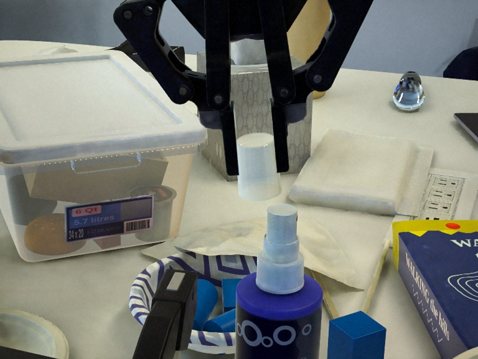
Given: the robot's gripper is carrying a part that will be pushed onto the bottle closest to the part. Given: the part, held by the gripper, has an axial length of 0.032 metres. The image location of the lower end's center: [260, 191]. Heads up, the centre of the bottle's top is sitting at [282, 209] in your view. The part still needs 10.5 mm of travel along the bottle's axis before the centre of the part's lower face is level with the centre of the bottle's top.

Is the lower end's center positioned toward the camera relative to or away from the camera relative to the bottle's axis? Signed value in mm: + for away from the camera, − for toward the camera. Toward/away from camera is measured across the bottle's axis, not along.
-1.3
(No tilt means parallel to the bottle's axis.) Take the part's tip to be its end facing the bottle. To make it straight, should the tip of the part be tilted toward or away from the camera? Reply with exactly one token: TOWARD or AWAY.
TOWARD
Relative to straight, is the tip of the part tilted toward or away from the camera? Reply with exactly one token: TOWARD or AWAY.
AWAY
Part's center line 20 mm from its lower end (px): [257, 158]
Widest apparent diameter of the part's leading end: 44 px
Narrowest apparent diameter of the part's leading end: 19 px
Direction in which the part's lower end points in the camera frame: [0.10, 0.91, 0.41]
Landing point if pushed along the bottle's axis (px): [259, 209]
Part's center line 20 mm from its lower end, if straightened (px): [261, 158]
